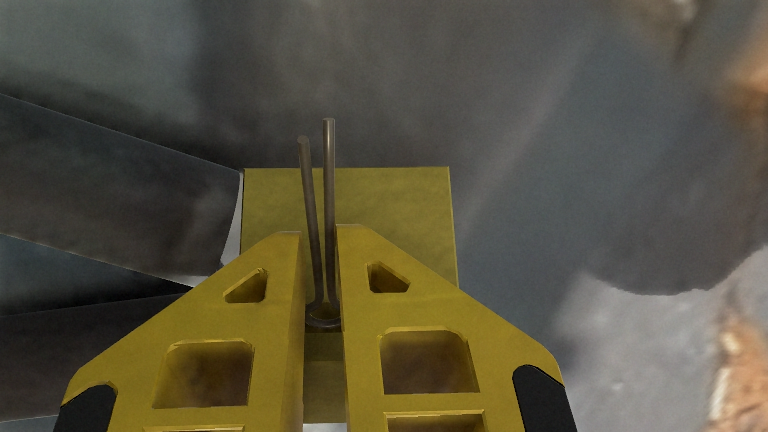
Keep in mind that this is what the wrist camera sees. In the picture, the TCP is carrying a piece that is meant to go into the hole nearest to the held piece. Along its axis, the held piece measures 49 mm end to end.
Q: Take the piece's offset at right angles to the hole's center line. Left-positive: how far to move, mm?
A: -1.5 mm
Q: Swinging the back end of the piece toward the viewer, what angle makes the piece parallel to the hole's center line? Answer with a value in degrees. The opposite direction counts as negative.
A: 8
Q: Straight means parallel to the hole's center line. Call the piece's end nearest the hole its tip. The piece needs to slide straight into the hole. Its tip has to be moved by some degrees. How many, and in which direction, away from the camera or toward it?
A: 8 degrees, away from the camera.
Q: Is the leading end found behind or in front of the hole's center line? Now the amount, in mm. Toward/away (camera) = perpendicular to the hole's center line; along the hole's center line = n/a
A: in front, 2.8 mm
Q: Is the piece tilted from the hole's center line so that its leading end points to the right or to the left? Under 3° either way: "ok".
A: ok
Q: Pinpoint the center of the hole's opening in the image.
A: [336, 316]
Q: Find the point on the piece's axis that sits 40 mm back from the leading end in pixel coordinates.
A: [316, 171]
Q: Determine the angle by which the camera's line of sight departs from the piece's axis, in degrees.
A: 30°
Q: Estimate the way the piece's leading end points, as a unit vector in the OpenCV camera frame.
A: [-0.02, 0.60, 0.80]
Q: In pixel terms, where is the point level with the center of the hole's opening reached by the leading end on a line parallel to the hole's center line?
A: [328, 332]
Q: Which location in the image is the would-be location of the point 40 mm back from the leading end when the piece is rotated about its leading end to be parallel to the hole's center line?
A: [320, 207]
